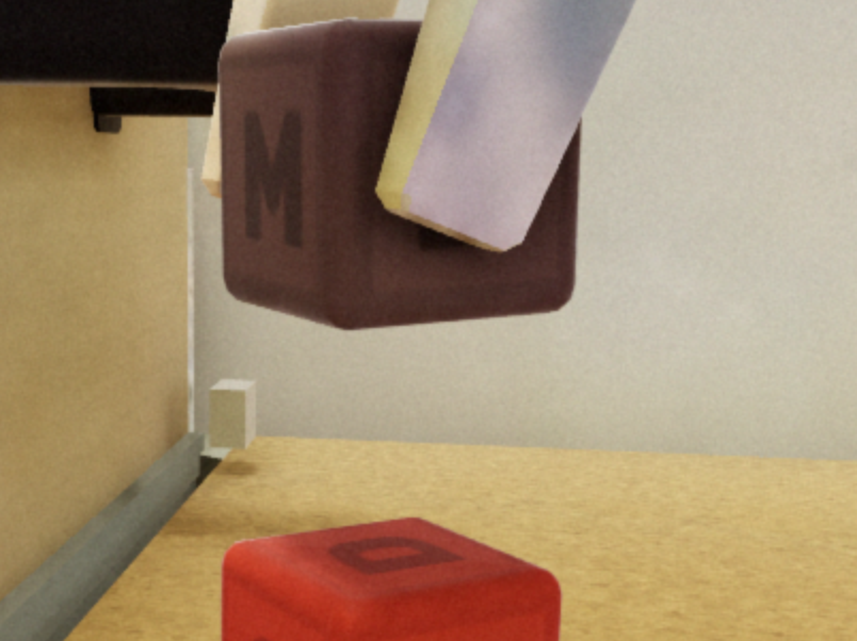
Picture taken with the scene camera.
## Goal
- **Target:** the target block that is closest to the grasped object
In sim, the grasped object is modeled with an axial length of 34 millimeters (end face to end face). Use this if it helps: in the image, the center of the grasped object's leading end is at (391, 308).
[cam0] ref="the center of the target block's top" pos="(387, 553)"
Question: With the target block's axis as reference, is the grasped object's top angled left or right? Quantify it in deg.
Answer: 1.1 deg left
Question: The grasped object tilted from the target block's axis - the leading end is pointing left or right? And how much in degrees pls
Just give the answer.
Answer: 1.1 deg right
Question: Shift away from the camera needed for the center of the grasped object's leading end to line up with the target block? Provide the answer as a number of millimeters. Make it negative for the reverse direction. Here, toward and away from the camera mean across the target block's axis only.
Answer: -0.1
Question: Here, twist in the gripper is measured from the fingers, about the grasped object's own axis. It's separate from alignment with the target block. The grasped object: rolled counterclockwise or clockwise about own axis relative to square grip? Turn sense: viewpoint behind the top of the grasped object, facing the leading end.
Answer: clockwise
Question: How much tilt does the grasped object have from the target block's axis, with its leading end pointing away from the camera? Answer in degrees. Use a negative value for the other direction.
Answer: 1.6
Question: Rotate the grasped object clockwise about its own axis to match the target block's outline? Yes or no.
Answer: no
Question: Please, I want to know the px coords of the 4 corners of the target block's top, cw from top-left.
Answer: (222, 538), (418, 511), (563, 570), (347, 607)
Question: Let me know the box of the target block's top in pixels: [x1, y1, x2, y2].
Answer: [222, 511, 563, 607]
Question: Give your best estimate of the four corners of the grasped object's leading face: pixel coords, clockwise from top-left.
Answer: (221, 301), (433, 286), (578, 314), (338, 336)
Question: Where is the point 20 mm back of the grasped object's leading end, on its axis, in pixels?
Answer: (393, 147)
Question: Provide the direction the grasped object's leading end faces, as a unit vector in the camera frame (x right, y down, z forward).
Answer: [0.01, 0.97, 0.22]
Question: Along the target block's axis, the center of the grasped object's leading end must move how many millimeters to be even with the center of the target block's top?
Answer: 32.5 mm
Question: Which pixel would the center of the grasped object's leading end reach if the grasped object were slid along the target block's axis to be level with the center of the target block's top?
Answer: (384, 553)
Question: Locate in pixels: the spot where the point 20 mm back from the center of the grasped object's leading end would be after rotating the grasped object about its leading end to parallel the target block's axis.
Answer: (396, 147)
